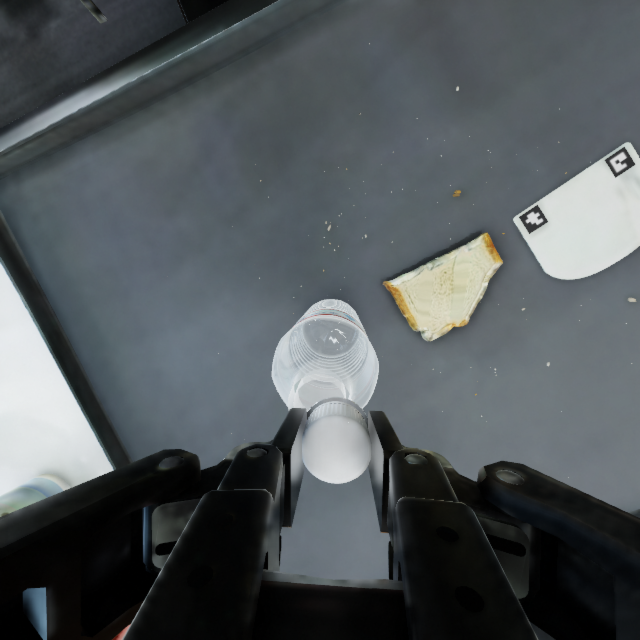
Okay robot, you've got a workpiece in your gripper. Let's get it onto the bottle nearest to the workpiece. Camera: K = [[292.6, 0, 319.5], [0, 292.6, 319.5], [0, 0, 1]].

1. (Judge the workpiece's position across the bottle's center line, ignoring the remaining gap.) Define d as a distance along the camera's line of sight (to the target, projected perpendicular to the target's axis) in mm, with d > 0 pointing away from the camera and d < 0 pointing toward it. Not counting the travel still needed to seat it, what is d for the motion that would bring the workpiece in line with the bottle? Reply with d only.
-8
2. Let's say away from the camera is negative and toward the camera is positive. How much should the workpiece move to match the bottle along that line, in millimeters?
+8 mm
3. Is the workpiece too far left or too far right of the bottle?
right
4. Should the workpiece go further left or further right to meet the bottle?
left
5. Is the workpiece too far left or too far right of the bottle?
right
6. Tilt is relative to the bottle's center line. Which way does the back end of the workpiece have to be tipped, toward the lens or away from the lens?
Away from the lens
